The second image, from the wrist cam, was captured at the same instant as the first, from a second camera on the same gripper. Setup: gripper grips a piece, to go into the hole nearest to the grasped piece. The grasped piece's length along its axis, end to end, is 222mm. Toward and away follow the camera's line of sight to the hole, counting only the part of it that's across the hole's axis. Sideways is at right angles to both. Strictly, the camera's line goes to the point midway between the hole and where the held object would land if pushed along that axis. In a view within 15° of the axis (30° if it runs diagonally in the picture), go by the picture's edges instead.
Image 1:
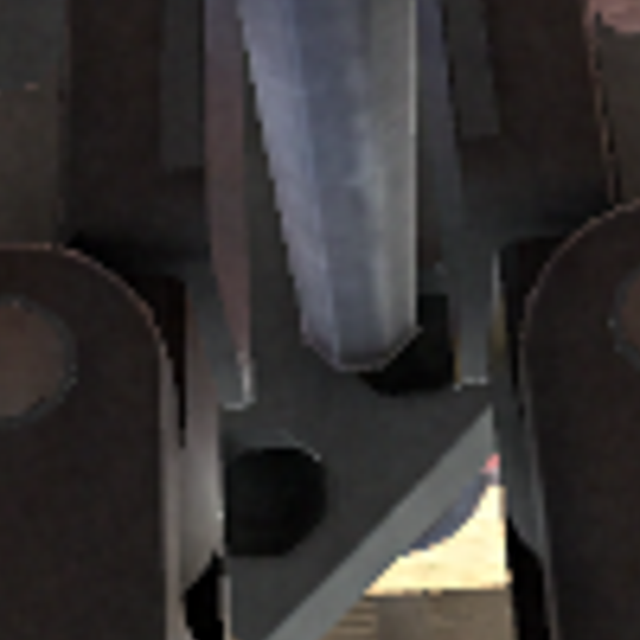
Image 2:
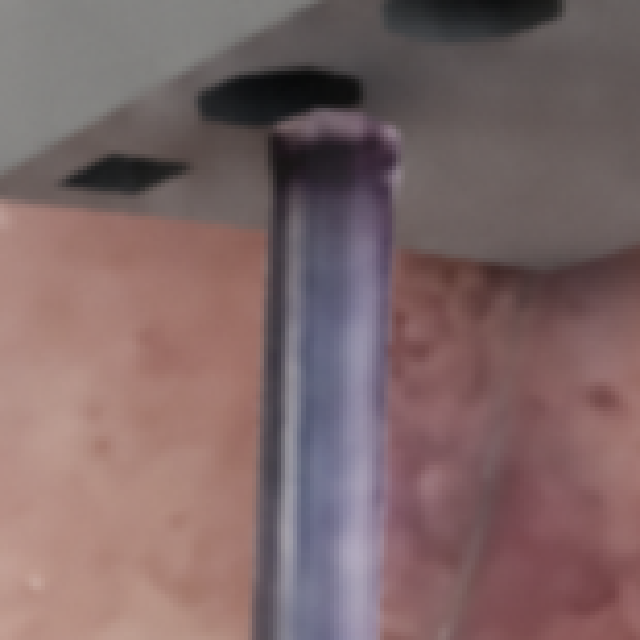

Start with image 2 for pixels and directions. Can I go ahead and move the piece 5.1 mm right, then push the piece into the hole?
Not yet. That move goes the wrong way. Tilt the piece's tail end 8.1 deg right, pivoting on its leading end. Move the piece 5.1 mm left. Then push it straight in.
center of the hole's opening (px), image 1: (408, 331)
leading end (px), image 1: (358, 321)
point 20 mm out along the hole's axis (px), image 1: (380, 284)
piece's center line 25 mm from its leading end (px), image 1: (352, 257)
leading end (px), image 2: (336, 124)
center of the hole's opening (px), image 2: (279, 98)
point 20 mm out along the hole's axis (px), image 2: (300, 299)
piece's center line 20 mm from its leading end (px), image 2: (327, 326)
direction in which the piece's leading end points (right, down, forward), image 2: [0.04, -1.00, -0.02]
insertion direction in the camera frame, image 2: [-0.10, -0.99, -0.02]
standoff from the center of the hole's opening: 2.9 mm
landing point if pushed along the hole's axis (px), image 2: (332, 96)
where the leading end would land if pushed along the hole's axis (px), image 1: (362, 327)
